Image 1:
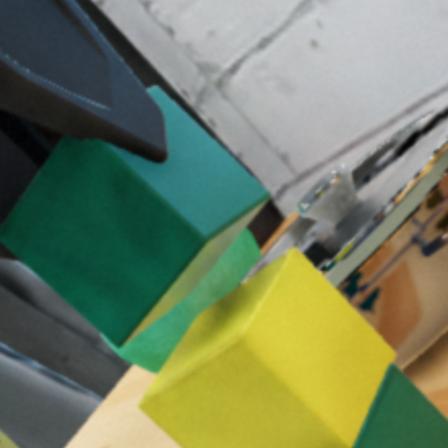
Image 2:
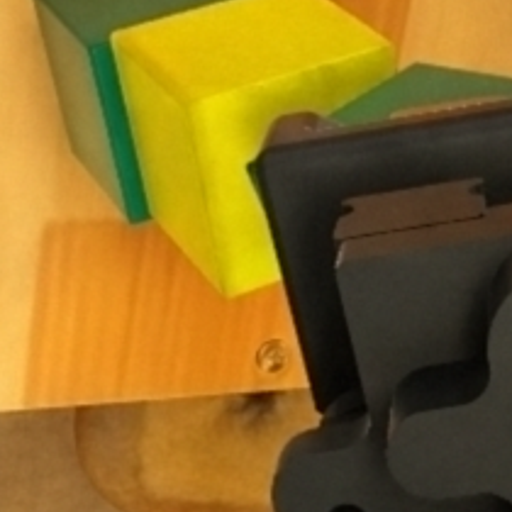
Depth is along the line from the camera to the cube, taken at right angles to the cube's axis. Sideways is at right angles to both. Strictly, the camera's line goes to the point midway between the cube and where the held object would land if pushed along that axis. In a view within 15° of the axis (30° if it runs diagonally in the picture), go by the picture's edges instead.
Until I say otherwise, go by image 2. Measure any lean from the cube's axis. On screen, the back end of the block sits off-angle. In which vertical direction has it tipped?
Up

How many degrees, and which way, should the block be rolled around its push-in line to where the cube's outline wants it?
9° clockwise.

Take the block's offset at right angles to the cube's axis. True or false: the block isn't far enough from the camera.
False

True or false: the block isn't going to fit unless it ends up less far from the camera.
True

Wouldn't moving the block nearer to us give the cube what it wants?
Yes
